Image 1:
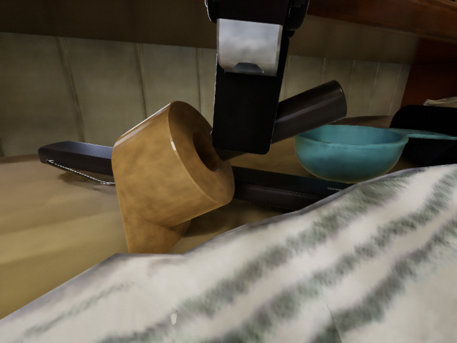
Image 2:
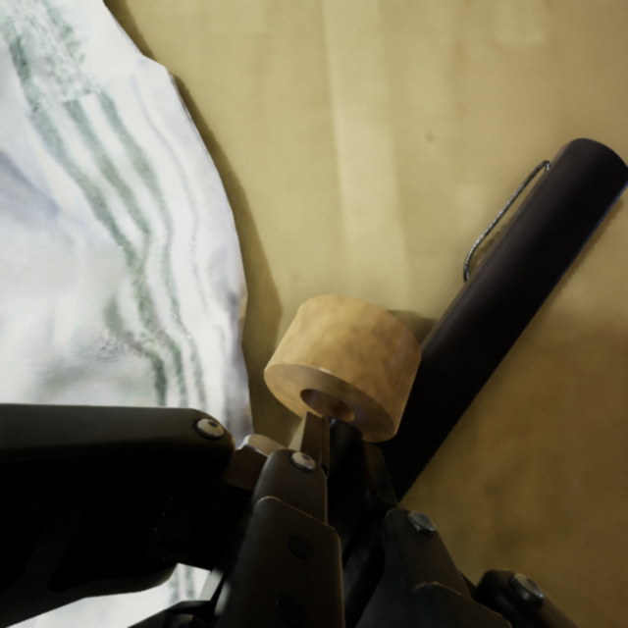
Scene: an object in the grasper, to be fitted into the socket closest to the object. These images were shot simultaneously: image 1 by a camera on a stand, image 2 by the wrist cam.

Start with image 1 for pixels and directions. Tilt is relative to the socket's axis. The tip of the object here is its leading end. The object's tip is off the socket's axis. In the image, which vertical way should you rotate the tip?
Down
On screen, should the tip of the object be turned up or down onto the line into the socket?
down
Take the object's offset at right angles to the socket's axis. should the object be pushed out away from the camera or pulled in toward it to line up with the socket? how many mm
pulled in toward the camera, 7.5 mm
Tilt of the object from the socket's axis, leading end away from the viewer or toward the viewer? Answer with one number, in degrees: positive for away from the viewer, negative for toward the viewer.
-2.6
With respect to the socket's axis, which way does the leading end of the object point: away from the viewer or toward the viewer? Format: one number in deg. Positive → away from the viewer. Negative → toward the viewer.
-2.6
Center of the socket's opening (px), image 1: (206, 151)
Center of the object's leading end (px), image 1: (216, 146)
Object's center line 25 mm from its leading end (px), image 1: (273, 124)
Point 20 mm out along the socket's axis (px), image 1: (252, 127)
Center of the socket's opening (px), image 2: (326, 405)
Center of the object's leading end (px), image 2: (344, 423)
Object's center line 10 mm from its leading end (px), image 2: (331, 455)
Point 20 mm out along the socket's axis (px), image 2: (298, 467)
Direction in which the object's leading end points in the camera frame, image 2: [0.41, -0.80, 0.43]
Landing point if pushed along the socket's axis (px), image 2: (346, 418)
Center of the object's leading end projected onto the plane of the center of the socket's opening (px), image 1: (213, 148)
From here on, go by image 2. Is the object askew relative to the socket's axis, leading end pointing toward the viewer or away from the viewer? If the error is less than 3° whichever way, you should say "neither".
Toward
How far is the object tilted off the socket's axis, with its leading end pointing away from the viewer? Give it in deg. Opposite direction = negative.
-6.8
